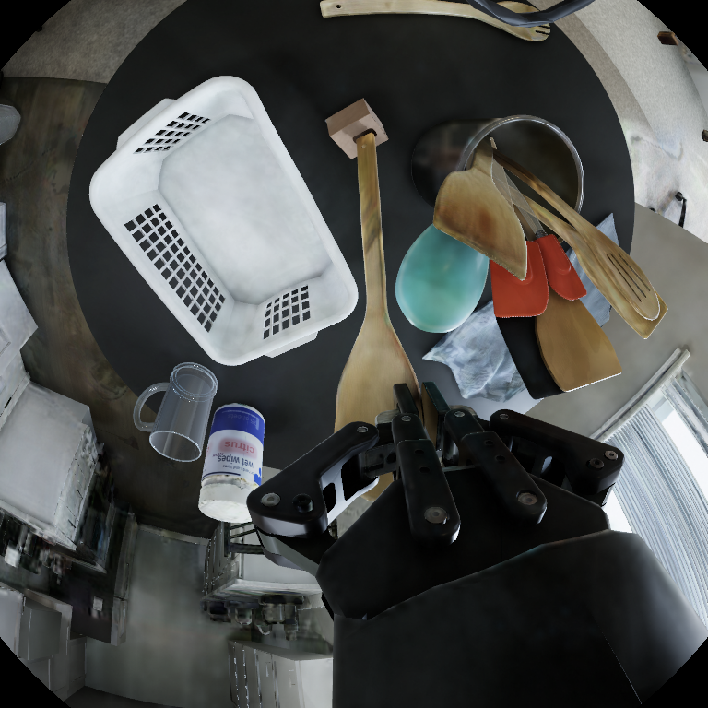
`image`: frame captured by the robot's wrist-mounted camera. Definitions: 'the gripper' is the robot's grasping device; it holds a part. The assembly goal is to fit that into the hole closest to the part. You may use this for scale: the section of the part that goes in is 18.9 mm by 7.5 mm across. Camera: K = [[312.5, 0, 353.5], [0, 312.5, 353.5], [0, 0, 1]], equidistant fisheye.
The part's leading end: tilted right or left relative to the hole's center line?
Right

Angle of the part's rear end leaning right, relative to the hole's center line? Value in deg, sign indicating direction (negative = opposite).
-8

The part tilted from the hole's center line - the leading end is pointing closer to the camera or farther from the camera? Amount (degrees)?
3 degrees farther

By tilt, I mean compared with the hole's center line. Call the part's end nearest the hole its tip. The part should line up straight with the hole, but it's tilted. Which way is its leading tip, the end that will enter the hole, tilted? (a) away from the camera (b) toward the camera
a

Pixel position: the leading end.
(365, 137)

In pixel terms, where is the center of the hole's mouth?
(364, 136)

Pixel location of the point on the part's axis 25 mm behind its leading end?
(366, 151)

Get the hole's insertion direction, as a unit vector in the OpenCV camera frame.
[-0.15, -0.95, 0.28]

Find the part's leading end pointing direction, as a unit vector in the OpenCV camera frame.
[-0.01, -0.96, 0.29]

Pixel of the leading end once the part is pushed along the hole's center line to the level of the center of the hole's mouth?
(365, 136)

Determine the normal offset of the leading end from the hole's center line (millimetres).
0.7
